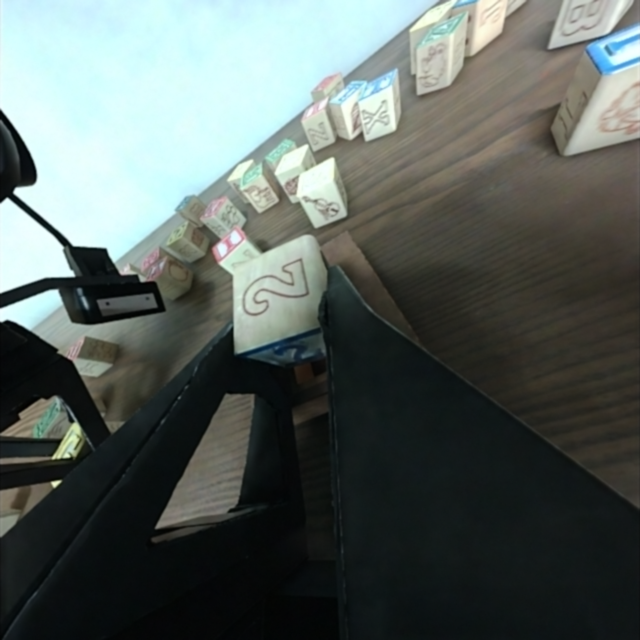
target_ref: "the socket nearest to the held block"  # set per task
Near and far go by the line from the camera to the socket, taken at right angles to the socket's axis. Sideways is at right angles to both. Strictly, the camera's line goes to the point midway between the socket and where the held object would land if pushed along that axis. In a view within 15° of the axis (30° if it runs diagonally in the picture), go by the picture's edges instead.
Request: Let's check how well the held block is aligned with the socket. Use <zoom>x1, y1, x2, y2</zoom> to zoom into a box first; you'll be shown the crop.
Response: <zoom>230, 260, 420, 450</zoom>
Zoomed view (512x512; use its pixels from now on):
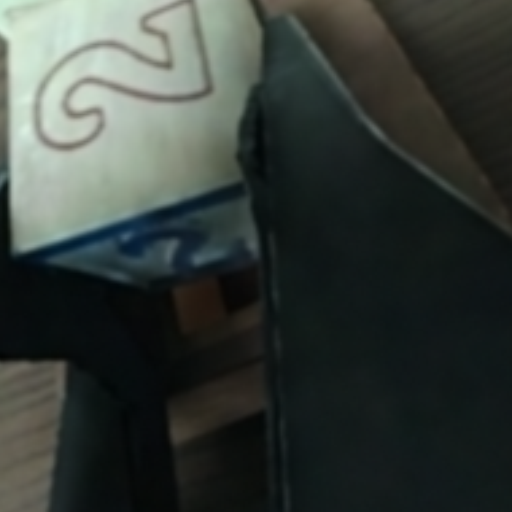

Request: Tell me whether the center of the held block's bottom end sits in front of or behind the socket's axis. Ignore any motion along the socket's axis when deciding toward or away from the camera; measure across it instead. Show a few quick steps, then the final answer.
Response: Leading end at (221, 174), socket at (246, 196)
Gap along the axis ≈ 3.1 mm
Pushed straight in, it lands at (230, 182)
Its miss has a component of 21.5 px away from the viewer
Scale that way ≈ 5.24 px/mm
Offset = 21.5 / 5.24 = 4.1 mm
Answer: Behind

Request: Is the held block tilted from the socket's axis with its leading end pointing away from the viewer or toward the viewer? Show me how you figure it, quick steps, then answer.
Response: If it were straight, the held block would be seen about 38° from end-on
It's seen about 29° from end-on
Its rear end leans 38 - 29 = 9° toward the viewer, so its leading end points away from the viewer
Answer: Away

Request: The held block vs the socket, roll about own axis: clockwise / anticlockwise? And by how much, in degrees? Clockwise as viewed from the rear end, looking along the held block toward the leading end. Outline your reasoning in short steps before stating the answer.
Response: Across its leading end, its midline runs from (138, 202) to (311, 145)
Matched to the socket, that would run from (140, 213) to (306, 133)
So it's rolled about 8° clockwise
Answer: 8° clockwise

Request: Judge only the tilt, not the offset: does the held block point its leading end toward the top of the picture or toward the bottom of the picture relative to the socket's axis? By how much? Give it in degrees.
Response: 0°

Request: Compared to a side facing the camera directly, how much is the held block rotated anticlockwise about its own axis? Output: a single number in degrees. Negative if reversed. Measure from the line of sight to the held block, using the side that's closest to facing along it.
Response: -34
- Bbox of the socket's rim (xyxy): [145, 74, 384, 336]
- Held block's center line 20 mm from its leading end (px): (160, 121)
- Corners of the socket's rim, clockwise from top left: (145, 161), (302, 74), (384, 244), (182, 336)
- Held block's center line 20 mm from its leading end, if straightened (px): (147, 109)
